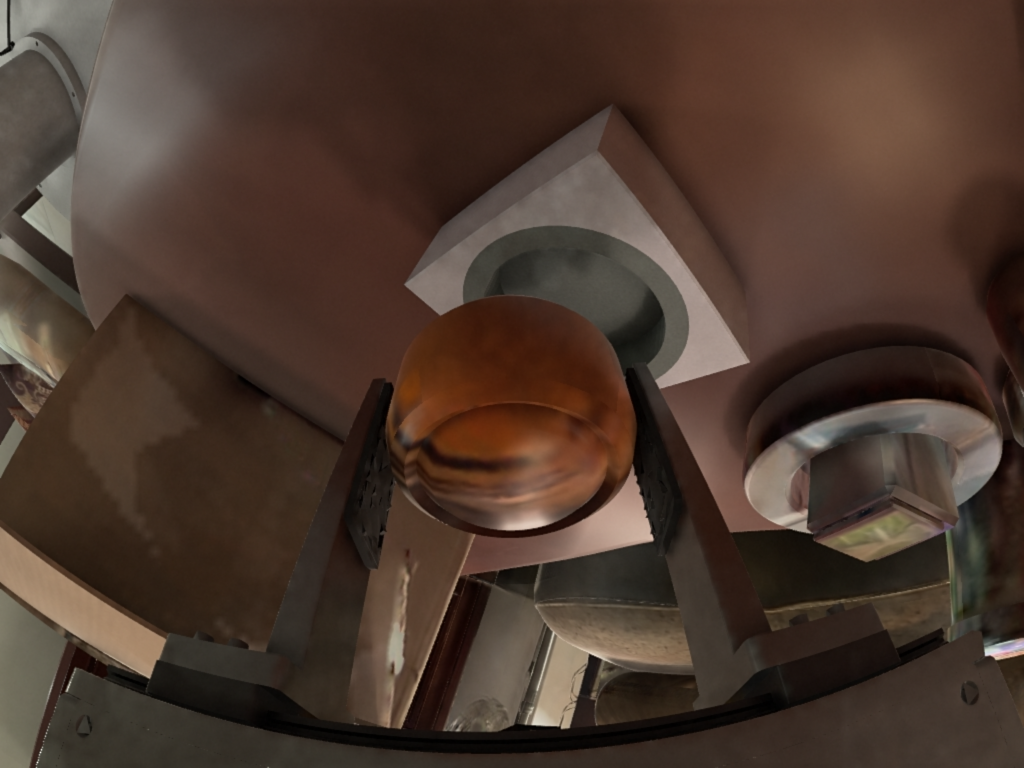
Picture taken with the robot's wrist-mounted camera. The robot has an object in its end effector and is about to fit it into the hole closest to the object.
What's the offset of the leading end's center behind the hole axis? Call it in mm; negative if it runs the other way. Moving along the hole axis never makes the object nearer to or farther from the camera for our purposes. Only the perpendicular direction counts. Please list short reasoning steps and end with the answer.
Leading end at (510, 383), hole at (572, 322)
Gap along the axis ≈ 38.1 mm
Pushed straight in, it lands at (540, 300)
Its miss has a component of 11.2 px toward the viewer
Scale that way ≈ 1.89 px/mm
Offset = 11.2 / 1.89 = 5.9 mm
Answer: -5.9
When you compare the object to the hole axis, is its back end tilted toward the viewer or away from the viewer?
toward
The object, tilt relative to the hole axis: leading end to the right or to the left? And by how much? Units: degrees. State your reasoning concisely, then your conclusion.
Leading end at (510, 383)
30 mm back along its center line: (511, 455)
If it were straight, that would be at (479, 467)
The difference has a component of 27.0 px to the right
At about 3.68 px/mm, that's 27.0 / 3.68 = 7.3 mm
Its back end leans asin(7.3 / 30) = 14° that way, so its leading end points to the left
Answer: 14 degrees left
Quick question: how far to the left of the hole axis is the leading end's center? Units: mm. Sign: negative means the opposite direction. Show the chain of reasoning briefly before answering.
Leading end at (510, 383), hole at (572, 322)
Gap along the axis ≈ 38.1 mm
Pushed straight in, it lands at (540, 300)
Its miss has a component of 37.6 px to the left
Scale that way ≈ 2.75 px/mm
Offset = 37.6 / 2.75 = 13.7 mm
Answer: 13.7
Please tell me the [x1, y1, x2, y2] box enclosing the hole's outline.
[483, 247, 665, 380]
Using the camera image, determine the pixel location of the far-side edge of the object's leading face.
(497, 452)
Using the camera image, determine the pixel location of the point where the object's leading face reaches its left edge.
(408, 366)
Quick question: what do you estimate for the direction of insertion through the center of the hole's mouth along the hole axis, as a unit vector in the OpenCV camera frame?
[0.28, -0.78, 0.56]
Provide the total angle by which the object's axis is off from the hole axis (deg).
23
